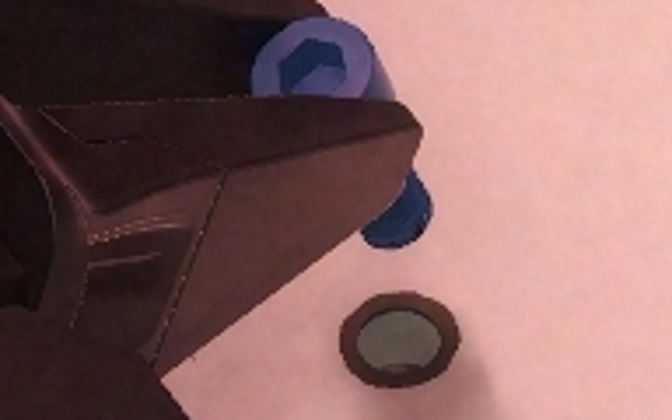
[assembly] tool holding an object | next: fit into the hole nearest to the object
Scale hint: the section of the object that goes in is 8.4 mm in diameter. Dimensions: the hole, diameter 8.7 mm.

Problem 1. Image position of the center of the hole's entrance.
(398, 339)
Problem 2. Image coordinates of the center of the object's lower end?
(395, 216)
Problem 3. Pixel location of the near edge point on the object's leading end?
(398, 250)
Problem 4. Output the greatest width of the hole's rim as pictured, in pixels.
84 px
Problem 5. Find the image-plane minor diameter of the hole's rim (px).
67 px
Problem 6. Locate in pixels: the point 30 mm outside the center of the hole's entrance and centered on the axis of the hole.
(390, 159)
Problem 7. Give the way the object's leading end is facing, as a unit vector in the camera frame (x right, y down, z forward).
[0.25, 0.50, 0.83]
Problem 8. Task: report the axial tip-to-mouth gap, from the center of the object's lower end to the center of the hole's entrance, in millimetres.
19.9 mm
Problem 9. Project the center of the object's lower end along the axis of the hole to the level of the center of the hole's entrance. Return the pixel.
(401, 334)
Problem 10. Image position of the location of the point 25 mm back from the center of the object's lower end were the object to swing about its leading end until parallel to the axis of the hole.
(388, 58)
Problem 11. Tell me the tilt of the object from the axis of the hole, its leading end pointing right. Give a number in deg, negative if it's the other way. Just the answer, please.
16
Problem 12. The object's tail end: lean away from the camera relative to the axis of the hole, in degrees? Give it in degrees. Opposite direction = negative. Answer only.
-6
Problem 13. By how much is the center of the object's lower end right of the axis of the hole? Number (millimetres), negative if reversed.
0.3
